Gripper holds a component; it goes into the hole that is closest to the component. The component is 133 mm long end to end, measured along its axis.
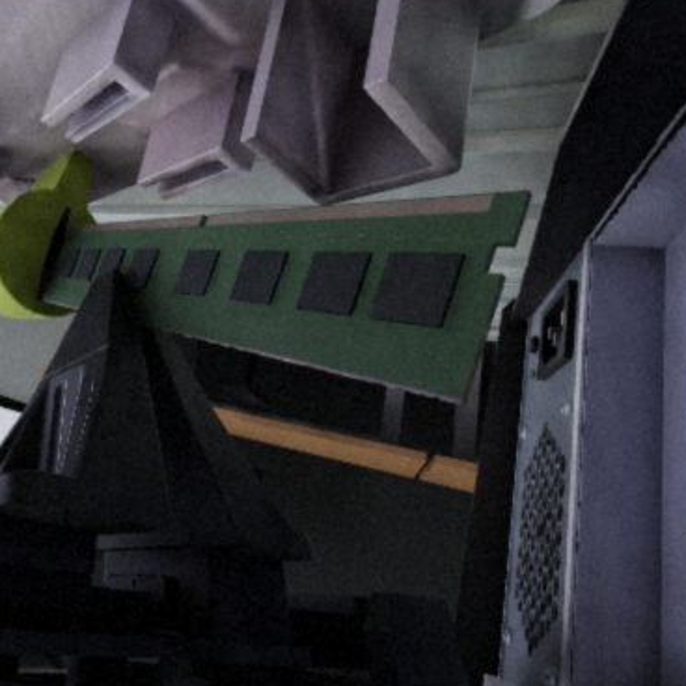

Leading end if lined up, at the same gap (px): [60, 251]
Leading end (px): [58, 263]
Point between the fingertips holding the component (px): [120, 279]

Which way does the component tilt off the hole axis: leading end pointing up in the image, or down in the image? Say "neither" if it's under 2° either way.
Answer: Up
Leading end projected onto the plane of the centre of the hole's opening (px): [52, 264]

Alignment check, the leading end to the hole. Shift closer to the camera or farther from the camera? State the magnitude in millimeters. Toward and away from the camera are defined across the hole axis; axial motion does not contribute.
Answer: 2.1 mm farther

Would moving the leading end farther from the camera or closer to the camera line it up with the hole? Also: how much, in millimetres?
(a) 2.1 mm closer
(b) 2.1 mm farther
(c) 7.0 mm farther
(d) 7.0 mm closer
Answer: b
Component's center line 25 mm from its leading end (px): [91, 265]
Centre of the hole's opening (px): [53, 252]

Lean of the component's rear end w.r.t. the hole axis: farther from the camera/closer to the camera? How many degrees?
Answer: 6° closer

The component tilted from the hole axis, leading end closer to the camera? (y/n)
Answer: No
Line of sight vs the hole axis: 30°
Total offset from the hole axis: 4.7 mm
